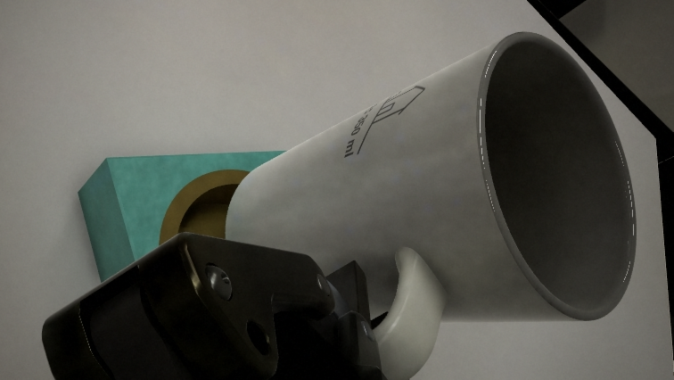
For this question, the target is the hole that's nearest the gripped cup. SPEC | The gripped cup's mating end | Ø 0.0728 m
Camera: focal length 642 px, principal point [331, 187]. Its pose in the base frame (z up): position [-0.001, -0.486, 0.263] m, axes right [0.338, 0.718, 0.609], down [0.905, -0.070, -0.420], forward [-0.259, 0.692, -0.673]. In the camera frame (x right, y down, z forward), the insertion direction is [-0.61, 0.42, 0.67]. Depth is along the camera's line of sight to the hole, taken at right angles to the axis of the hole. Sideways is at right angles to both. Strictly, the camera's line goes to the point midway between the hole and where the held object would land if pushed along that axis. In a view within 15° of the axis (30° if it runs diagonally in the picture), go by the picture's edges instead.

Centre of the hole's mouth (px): [256, 262]
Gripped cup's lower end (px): [293, 240]
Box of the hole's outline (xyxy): [176, 184, 325, 349]
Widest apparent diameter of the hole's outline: 174 px
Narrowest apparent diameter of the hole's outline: 138 px
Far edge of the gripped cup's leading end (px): [344, 209]
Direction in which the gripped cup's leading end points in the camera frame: [-0.66, 0.22, 0.72]
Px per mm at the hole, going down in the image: 2.2
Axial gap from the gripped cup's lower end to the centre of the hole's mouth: 22.9 mm
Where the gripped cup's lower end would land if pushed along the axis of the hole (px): [264, 258]
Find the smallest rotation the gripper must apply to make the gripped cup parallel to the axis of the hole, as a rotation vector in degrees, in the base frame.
[0, -12, 0]
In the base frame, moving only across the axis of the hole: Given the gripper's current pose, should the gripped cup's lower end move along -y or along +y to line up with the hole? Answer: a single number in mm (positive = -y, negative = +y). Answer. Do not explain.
5.2
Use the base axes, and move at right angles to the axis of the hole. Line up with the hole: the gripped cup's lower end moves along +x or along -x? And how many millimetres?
1.0 mm +x
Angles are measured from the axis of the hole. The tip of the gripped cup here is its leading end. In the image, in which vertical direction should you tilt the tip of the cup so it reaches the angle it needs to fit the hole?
Down
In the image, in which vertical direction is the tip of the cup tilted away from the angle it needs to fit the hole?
Up
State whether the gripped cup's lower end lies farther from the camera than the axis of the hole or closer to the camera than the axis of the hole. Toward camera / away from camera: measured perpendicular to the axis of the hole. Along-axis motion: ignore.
Farther
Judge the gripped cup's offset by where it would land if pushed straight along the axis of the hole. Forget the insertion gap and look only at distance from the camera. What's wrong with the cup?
Too far from the camera.
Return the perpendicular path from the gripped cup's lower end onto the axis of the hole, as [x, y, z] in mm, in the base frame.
[1.0, -5.2, 0.0]
